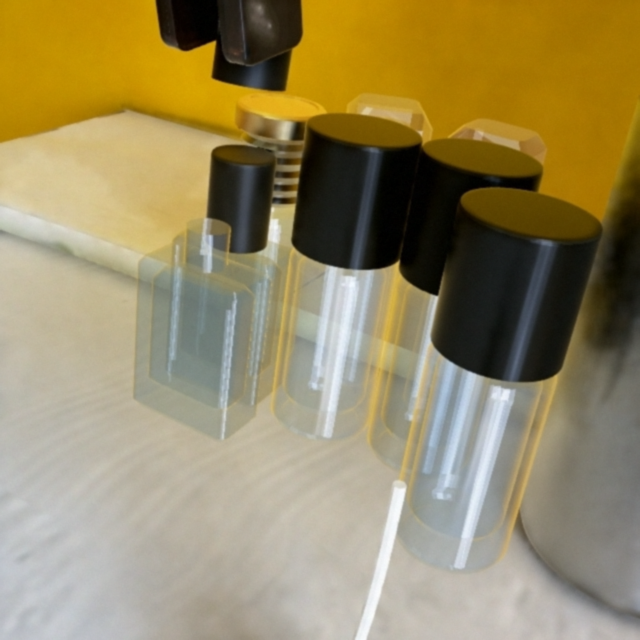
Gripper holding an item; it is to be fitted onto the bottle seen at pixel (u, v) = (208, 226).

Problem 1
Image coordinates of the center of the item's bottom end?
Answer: (248, 83)

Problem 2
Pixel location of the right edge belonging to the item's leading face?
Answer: (285, 90)

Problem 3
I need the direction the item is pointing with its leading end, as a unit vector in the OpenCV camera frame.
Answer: [-0.18, 0.93, 0.33]

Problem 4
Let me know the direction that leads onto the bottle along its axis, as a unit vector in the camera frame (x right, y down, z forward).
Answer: [-0.13, 0.88, 0.46]

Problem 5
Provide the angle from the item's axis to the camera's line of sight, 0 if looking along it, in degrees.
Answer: 84.6

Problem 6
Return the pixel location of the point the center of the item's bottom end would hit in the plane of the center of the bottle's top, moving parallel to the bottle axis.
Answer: (234, 234)

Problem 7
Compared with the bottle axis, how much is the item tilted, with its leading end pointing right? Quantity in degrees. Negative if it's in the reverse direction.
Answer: -3.3

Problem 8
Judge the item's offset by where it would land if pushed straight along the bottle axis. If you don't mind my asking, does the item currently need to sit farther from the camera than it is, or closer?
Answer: farther

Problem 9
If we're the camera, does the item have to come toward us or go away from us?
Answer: away from us

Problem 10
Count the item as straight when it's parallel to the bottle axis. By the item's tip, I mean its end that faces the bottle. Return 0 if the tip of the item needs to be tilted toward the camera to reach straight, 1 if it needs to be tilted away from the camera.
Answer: 1

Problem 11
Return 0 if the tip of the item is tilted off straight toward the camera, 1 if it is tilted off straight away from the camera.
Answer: 0

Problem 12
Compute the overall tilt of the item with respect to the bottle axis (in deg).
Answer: 8.4
